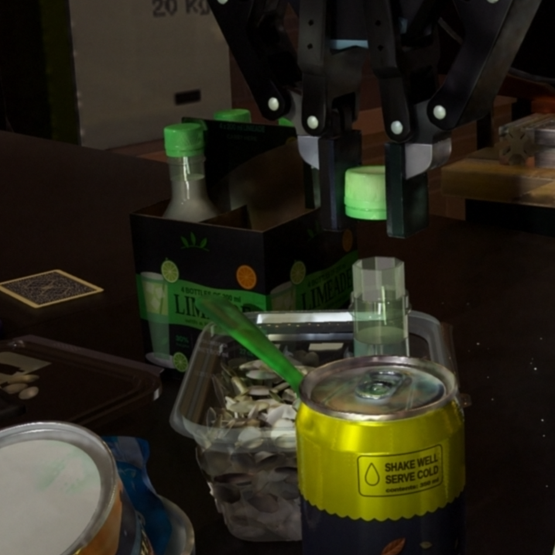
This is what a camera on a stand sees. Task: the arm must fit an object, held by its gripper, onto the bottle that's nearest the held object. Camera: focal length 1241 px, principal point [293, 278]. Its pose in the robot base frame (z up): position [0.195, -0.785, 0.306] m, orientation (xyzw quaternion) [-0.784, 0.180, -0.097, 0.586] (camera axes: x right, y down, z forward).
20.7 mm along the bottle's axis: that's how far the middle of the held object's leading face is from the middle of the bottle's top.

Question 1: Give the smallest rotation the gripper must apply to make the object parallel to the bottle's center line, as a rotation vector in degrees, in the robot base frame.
[1, -4, 0]
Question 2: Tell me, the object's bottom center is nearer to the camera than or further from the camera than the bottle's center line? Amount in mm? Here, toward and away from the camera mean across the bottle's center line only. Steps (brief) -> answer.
Bottom at [376, 213], bottle at [378, 263]
Gap along the axis ≈ 20.7 mm
Pushed straight on, it lands at [378, 263]
Its miss has a component of 0.1 px further from the camera
Scale that way ≈ 0.7 px/mm
Offset = 0.1 / 0.7 = 0.1 mm
=> further, 0.1 mm
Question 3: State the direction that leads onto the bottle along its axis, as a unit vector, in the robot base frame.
[0.00, 0.00, -1.00]
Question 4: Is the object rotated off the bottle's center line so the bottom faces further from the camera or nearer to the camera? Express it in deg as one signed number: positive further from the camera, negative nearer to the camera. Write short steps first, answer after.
If it were straight, the object would be seen about 76° from end-on
It's seen about 79° from end-on
Its upper end leans 79 - 76 = 3° further from the camera, so its bottom points nearer to the camera
=> -3
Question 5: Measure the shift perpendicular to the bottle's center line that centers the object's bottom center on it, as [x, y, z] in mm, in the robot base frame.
[-0.2, 0.0, 0.0]
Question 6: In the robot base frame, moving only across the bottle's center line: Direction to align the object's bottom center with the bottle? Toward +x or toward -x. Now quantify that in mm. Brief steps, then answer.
Move to the right ≈ -0.2 mm, along [0.90, -0.45, 0.00]
Move further from the camera ≈ -0.1 mm, along [0.45, 0.90, 0.00]
x: -0.2 × 0.9 + -0.1 × 0.45 = -0.2 mm
=> -x, 0.2 mm
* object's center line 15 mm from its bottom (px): [377, 176]
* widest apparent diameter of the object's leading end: 63 px
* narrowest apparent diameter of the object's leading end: 12 px
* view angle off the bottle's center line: 73 deg
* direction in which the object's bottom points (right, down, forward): [0.01, 0.97, 0.25]
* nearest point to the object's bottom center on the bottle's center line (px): [376, 213]
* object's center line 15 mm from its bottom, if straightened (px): [375, 177]
